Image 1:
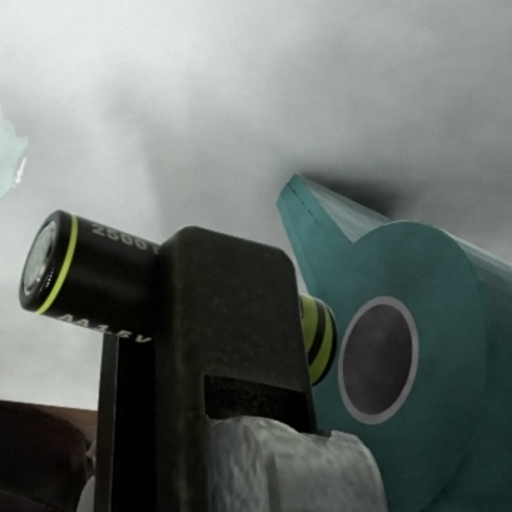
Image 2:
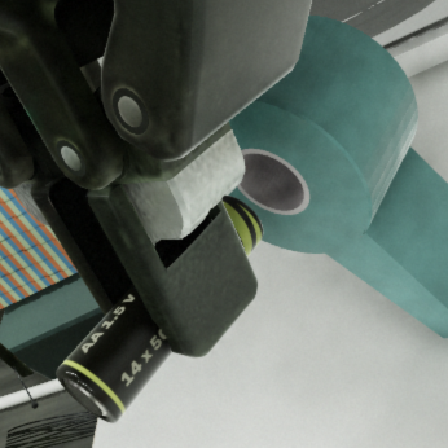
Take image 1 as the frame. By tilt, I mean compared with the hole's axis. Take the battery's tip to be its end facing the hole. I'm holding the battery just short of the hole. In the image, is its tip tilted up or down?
Up
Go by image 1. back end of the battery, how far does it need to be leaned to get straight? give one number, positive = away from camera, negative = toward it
+4°
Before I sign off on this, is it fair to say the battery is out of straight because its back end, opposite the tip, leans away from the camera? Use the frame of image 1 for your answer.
No
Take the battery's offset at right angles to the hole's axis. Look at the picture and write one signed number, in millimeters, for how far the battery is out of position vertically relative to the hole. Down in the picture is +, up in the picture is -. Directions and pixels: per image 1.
+2 mm
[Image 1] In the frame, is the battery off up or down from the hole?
down
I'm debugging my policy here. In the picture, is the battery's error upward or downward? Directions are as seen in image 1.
Downward
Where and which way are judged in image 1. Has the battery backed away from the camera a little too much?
No
